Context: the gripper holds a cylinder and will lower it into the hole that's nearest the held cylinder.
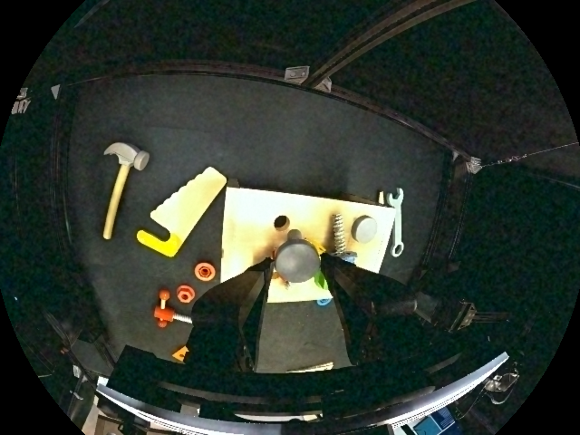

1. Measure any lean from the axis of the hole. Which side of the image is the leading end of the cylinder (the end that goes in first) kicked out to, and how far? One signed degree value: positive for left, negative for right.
-16°

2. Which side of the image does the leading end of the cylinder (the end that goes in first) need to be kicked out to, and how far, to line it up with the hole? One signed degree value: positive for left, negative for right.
16°

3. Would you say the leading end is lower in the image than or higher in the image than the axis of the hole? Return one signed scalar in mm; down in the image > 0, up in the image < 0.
9.8
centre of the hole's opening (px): (282, 223)
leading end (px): (294, 235)
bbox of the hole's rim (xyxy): [273, 215, 290, 231]
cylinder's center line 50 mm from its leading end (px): (297, 261)
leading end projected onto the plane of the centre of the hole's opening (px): (290, 231)
